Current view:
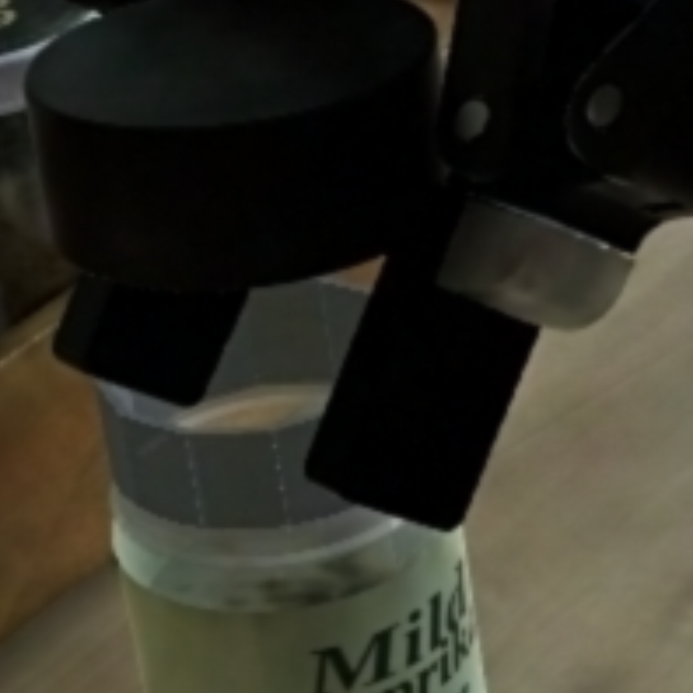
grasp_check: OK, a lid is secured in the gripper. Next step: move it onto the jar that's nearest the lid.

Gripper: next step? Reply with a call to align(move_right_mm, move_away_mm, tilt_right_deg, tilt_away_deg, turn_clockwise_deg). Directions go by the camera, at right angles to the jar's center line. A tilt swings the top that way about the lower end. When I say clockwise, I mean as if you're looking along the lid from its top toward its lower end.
align(-2.4, 22.7, -1, -2, 0)
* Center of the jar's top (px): (257, 351)
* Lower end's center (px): (253, 206)
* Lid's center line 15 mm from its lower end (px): (236, 88)
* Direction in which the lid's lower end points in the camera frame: [0.13, 0.90, 0.43]
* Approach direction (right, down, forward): [0.14, 0.88, 0.46]
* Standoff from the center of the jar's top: 31 mm
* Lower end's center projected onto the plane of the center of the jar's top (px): (289, 433)
